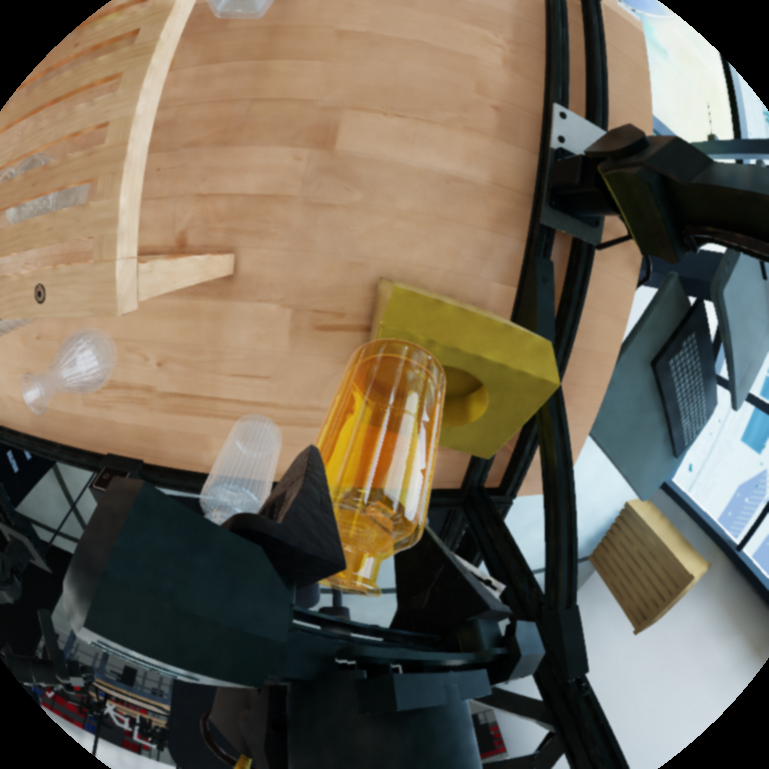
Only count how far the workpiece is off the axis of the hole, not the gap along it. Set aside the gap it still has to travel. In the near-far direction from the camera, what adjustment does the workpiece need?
Move it farther from the camera.
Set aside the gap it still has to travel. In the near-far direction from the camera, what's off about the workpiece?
It's too near the camera.
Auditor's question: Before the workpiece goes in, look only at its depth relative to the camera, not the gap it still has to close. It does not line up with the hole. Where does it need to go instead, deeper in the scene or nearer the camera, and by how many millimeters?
Deeper in the scene, 16 mm
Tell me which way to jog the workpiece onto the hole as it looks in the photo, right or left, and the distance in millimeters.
Right, 30 millimeters
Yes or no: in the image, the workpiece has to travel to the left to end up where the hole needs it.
No
